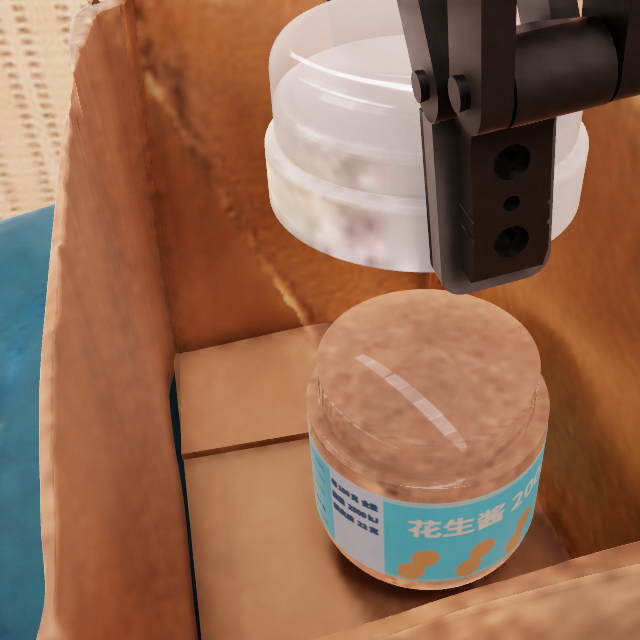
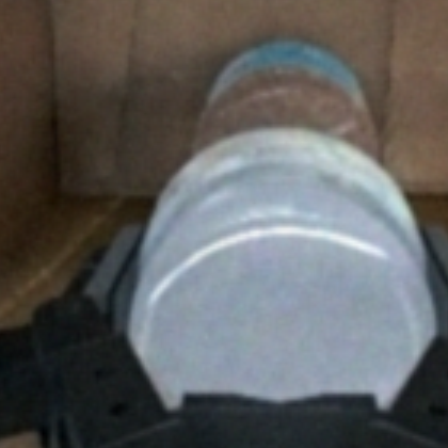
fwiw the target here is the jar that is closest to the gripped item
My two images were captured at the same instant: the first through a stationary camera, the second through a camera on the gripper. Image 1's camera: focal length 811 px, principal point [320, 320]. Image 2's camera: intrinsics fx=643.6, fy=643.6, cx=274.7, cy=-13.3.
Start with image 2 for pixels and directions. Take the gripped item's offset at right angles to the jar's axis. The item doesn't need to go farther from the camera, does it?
Yes, it does.

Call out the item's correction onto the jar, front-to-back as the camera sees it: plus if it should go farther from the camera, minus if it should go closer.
+2.5 mm
